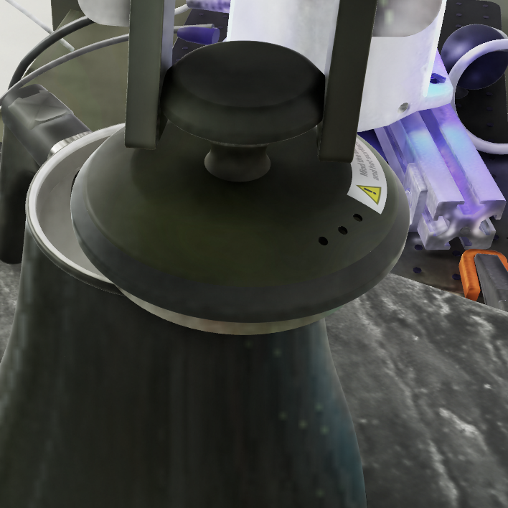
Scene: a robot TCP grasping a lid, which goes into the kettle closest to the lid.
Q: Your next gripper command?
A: Move the lid 17 mm left and 21 mm farther from the camera. Then slide it straight in.
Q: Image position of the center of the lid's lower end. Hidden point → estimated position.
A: x=231, y=237
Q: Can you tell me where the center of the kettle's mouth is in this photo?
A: x=169, y=194
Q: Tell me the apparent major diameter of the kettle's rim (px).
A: 273 px
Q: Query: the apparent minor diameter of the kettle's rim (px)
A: 165 px
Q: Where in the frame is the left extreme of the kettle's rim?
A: x=36, y=188
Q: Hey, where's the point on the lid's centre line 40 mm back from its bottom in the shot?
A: x=242, y=102
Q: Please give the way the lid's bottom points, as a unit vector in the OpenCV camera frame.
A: [0.08, 0.75, 0.66]
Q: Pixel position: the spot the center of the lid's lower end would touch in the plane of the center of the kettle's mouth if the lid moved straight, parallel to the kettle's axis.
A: x=230, y=246
